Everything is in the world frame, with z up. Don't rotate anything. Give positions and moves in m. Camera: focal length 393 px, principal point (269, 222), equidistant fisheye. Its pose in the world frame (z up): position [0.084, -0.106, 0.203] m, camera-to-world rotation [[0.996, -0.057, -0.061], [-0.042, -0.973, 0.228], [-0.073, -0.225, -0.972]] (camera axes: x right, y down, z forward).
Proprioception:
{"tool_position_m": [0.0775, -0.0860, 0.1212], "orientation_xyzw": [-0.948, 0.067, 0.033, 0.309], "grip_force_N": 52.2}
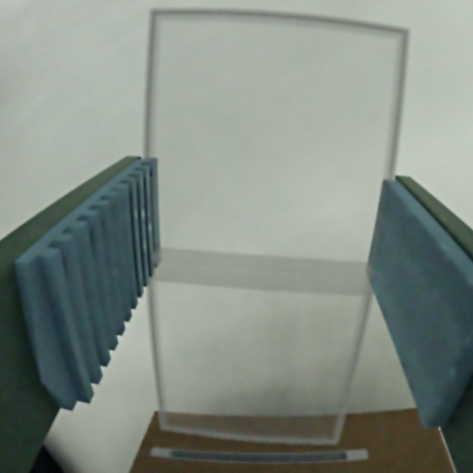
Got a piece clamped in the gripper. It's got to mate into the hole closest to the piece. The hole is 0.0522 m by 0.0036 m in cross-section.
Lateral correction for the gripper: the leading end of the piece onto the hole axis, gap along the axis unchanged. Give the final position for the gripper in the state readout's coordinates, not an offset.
[0.0793, -0.0874, 0.1236]
